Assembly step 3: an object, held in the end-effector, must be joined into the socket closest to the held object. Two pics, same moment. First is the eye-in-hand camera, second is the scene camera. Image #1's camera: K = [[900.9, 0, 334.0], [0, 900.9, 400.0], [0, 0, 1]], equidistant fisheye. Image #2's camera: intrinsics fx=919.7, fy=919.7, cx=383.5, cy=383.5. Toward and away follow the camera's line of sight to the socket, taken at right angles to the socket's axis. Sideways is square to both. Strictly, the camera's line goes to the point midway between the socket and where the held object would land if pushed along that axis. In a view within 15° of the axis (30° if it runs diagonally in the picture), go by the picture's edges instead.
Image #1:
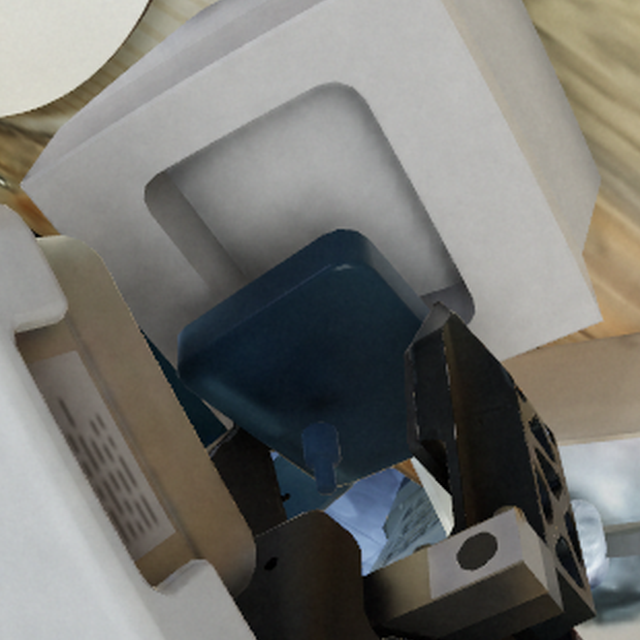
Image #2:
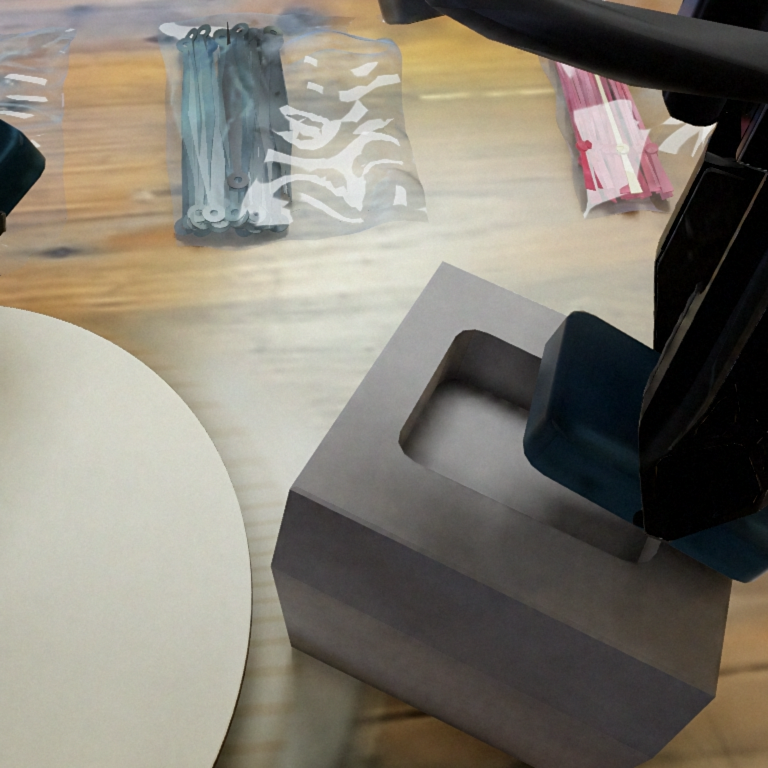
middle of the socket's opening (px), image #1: [318, 252]
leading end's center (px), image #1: [341, 359]
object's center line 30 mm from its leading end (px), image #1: [360, 471]
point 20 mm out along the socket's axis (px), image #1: [311, 307]
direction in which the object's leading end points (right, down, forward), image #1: [-0.11, -0.75, 0.66]
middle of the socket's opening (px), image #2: [555, 438]
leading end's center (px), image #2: [651, 457]
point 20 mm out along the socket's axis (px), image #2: [587, 379]
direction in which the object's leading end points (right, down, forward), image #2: [-0.41, 0.64, 0.65]
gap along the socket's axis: 11 mm
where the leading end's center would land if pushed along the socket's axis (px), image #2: [630, 489]
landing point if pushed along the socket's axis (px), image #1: [343, 327]

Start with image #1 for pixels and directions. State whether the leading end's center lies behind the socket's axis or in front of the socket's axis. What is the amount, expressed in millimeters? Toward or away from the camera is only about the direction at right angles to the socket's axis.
behind, 19 mm

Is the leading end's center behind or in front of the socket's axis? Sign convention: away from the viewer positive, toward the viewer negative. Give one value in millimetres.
19

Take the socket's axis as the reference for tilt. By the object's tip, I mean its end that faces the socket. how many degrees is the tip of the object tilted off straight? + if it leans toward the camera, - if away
+7°

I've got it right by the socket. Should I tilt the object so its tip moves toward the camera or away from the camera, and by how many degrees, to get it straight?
Tip away from the camera, 7°

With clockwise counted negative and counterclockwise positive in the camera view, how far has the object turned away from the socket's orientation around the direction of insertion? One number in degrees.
+6°

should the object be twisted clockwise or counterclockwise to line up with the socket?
clockwise

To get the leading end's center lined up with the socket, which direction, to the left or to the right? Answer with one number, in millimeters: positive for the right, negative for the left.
-7

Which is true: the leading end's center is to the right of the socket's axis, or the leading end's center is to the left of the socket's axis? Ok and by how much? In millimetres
right, 7 mm

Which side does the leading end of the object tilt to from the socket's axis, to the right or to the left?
left

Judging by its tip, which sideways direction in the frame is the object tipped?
Left

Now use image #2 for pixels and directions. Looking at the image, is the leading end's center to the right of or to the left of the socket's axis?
right

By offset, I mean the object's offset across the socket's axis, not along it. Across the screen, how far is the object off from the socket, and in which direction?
20 mm to the right
